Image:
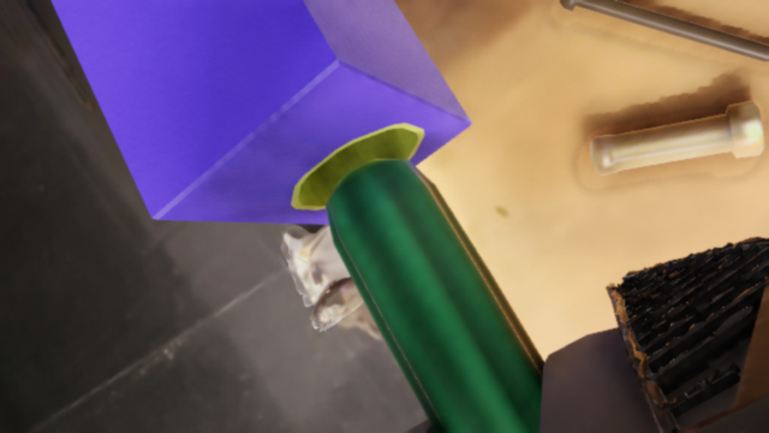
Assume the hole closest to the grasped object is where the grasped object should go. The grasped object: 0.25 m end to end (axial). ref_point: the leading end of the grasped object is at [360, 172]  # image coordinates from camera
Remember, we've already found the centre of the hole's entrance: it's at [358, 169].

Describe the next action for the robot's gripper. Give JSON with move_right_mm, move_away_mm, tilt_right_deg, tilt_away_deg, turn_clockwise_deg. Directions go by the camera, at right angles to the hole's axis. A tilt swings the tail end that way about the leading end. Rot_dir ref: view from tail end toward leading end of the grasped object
{"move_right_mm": 0.0, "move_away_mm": 1.8, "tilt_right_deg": 0, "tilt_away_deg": -6, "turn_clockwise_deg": 0}
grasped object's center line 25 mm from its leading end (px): [423, 282]
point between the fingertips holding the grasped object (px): [500, 405]
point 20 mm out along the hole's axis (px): [407, 254]
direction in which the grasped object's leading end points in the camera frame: [-0.49, -0.86, 0.16]
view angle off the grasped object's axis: 76.7 deg
